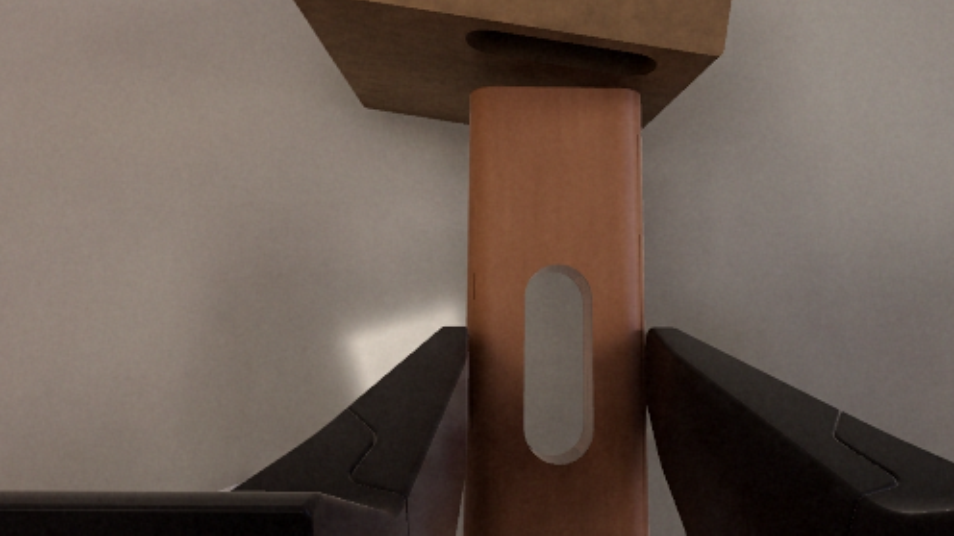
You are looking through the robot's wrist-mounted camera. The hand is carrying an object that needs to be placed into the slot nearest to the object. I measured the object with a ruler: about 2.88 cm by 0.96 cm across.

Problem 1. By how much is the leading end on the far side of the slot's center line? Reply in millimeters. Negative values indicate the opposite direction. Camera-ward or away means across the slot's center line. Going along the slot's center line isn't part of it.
10.4
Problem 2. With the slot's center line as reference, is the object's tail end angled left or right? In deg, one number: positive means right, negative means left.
9
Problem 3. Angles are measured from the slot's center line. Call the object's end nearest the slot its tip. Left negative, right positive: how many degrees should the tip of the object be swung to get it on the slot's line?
9°
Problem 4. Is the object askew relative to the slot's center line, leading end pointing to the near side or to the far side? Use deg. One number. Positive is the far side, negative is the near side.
6
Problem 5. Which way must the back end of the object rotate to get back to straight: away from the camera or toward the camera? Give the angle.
Away from the camera, 6°
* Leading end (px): (554, 97)
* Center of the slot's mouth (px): (560, 53)
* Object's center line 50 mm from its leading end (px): (554, 396)
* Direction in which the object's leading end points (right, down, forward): [0.01, -0.99, 0.14]
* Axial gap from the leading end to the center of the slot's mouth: 4.0 mm
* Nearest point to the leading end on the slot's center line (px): (556, 79)
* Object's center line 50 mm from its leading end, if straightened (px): (507, 389)
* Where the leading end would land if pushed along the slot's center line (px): (558, 74)
